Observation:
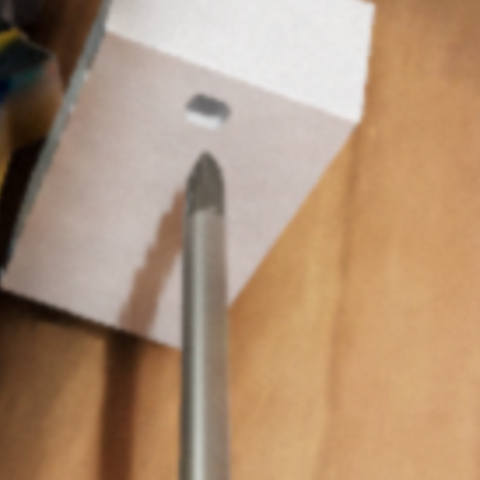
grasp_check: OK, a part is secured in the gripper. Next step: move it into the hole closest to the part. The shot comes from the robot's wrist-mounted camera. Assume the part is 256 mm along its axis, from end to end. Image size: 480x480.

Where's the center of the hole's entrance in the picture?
[206, 112]
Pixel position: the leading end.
[204, 153]
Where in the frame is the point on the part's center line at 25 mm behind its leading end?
[204, 280]
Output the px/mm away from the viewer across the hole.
4.9
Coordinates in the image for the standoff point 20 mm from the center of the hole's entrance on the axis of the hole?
[183, 220]
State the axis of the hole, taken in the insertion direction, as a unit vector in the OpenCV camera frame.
[0.19, -0.77, 0.60]
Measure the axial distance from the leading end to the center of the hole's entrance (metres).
0.003
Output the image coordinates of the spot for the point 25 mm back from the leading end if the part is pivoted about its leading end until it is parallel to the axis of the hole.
[175, 292]
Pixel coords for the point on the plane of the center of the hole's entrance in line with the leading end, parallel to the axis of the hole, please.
[208, 137]
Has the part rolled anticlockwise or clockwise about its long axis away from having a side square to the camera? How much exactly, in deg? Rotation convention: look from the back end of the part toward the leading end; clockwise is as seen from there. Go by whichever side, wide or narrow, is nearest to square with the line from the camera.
Unclear from this view: somewhere between 45° clockwise and 13° clockwise. A closer look or another angle would help.
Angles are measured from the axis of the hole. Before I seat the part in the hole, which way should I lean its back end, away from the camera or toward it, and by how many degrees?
Away from the camera, by 8 degrees.
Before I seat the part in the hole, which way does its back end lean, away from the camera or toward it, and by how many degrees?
Toward the camera, by 8 degrees.
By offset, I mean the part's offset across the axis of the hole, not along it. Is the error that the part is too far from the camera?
Yes
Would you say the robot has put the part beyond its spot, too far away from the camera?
Yes
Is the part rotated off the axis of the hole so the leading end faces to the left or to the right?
Left
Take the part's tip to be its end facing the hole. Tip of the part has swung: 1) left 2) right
1
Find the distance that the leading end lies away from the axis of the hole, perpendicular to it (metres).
0.005
